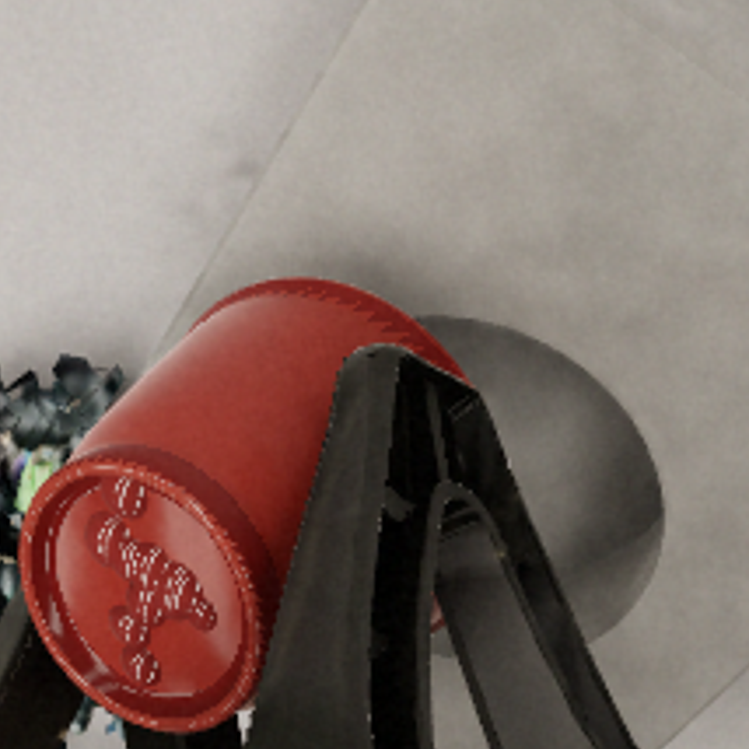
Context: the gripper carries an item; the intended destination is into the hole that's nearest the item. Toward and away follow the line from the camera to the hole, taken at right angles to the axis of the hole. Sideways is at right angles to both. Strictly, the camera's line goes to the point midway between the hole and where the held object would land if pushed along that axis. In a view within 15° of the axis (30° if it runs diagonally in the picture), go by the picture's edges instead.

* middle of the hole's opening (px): [462, 500]
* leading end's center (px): [328, 465]
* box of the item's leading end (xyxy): [167, 275, 507, 643]
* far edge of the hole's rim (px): [378, 629]
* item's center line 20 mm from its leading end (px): [214, 544]
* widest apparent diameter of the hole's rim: 404 px
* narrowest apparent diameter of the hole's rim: 328 px
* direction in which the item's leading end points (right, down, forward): [0.47, -0.32, 0.82]
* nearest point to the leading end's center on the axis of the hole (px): [432, 556]
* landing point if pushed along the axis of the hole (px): [364, 414]

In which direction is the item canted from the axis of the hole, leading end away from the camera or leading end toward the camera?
away

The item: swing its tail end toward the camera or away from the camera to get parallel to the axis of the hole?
away

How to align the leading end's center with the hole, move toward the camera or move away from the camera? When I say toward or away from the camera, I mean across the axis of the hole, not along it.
away

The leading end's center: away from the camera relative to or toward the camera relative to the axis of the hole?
toward
